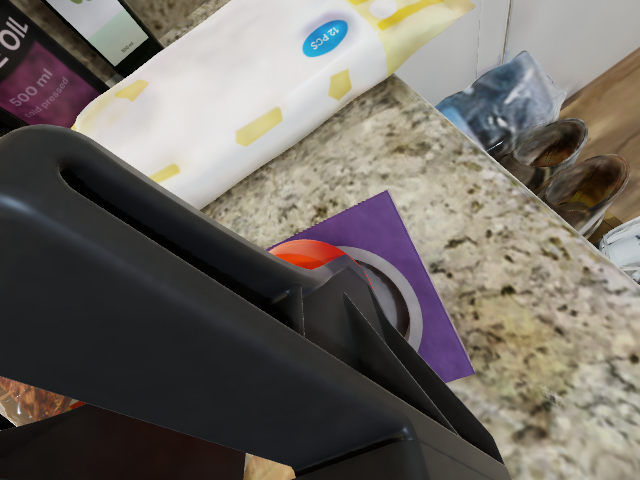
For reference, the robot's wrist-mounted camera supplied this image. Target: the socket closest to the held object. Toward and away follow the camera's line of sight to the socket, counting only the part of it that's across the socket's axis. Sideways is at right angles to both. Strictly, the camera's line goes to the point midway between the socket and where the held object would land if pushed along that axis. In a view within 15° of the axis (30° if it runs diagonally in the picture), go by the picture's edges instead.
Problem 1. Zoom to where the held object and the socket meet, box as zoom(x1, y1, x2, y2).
zoom(90, 80, 460, 450)
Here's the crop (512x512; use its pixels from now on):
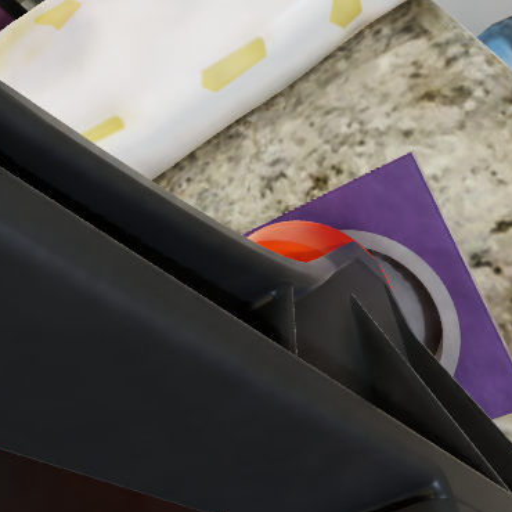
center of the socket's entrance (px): (349, 335)
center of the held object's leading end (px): (304, 309)
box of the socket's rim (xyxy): [262, 246, 443, 419]
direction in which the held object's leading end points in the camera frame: [0.26, -0.23, 0.94]
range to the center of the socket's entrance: 16.4 cm
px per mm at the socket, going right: 3.2
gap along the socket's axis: 0.0049 m
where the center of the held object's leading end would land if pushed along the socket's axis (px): (308, 304)
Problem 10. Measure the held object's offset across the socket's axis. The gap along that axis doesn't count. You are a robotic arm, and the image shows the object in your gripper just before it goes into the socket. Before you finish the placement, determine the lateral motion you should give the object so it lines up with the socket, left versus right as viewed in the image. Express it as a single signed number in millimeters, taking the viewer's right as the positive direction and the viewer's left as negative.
+16.0 mm
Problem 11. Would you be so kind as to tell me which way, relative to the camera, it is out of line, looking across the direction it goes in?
Toward the camera
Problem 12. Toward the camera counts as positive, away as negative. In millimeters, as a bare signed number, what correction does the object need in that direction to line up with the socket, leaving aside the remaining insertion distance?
-2.0
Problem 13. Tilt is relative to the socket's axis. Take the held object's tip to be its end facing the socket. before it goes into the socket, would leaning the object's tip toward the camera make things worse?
yes
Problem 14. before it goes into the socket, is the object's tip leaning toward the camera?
yes
